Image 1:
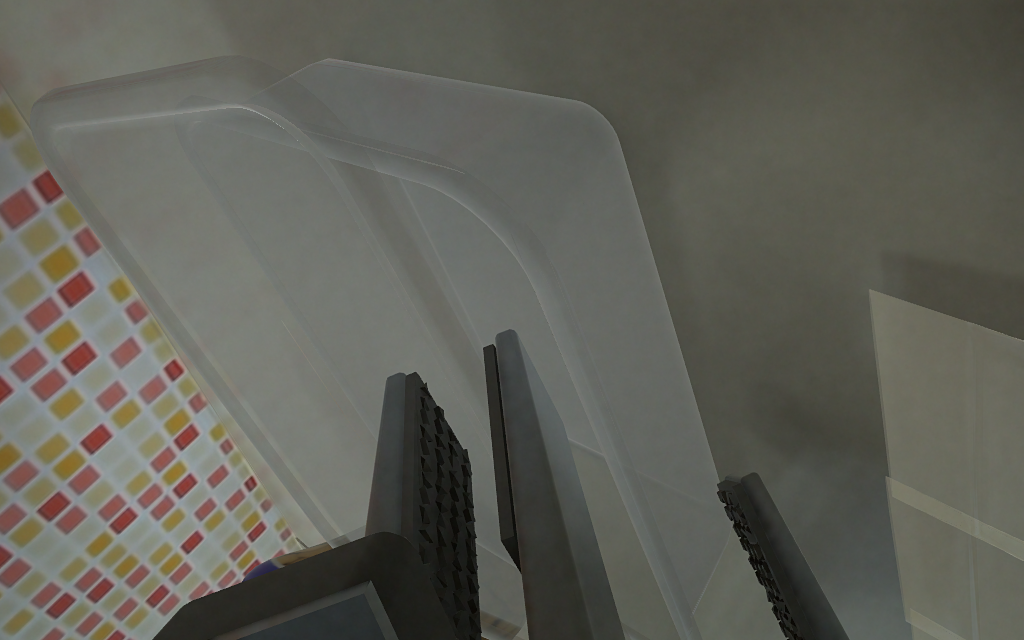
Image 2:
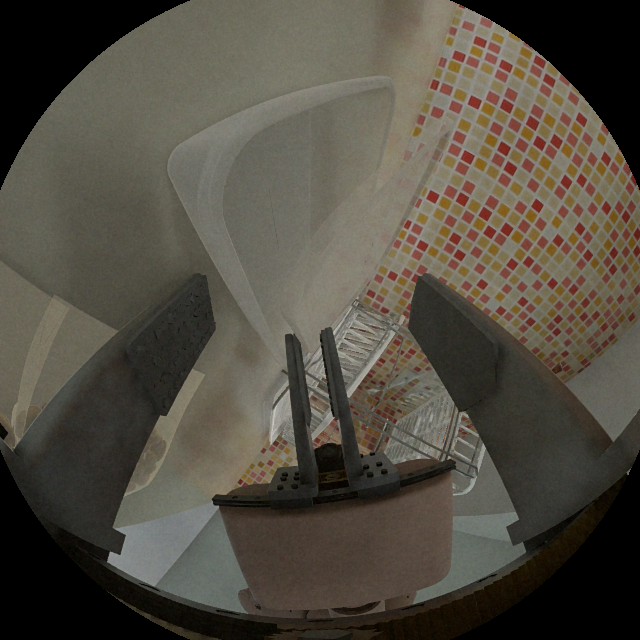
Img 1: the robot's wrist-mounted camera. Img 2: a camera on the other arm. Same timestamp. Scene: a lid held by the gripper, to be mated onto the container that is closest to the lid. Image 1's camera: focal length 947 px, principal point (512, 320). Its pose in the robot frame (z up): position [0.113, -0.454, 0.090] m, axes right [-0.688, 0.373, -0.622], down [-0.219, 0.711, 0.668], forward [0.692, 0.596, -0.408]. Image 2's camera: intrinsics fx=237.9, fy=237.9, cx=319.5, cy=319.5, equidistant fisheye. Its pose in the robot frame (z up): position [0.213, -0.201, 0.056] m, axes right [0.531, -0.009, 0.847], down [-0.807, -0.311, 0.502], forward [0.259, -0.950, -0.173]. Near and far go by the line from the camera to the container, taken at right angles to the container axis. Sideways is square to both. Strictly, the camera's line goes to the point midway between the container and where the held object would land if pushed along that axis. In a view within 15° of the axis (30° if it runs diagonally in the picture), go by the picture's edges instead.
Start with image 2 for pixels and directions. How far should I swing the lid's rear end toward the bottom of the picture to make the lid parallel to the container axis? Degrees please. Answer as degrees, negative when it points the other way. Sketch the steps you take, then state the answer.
Leading end at (362, 262)
10 mm back along its center line: (375, 272)
If it were straight, that would be at (376, 270)
The difference has a component of 2.0 px toward the bottom of the picture
At about 1.66 px/mm, that's 2.0 / 1.66 = 1.2 mm
Its rear end leans asin(1.2 / 10) = 7° that way, so its leading end points toward the top of the picture
=> -7
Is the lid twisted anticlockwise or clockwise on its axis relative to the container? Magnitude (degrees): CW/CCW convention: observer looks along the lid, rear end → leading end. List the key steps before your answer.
Across its leading end, its midline runs from (299, 341) to (407, 207)
Matched to the container, that would run from (298, 337) to (402, 215)
So it's rolled about 9° anticlockwise
=> Anticlockwise, 9 degrees
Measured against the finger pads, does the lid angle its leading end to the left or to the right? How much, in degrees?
Hard to tell from this view: somewhere between 56 degrees left and 25 degrees left. A closer look or another angle would help.
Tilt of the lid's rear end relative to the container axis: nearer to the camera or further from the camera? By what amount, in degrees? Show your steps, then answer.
If it were straight, the lid would be seen about 82° from end-on
It's seen about 83° from end-on
Its rear end leans 83 - 82 = 1° further from the camera, so its leading end points nearer to the camera
=> Further, 1 degree
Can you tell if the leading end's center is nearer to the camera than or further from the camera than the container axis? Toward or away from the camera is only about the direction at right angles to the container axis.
Further
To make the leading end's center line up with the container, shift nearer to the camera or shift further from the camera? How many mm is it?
Nearer, 20.0 mm
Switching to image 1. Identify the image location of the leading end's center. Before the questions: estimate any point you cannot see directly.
(343, 402)
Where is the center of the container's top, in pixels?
(448, 414)
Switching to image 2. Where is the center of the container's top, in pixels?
(330, 248)
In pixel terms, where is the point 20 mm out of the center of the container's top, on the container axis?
(363, 266)
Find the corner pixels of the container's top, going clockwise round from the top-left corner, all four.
(170, 156), (403, 75), (355, 266), (283, 370)
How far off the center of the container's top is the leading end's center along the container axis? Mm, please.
16.0 mm
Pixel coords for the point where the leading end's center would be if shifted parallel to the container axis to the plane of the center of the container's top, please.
(339, 250)
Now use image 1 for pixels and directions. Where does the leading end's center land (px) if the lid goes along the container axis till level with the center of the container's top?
(389, 356)
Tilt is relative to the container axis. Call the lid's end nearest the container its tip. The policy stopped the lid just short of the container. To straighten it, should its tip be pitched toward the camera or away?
Its tip should be pitched toward the camera.
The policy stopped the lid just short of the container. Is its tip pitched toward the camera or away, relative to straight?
Its tip is pitched away from the camera.
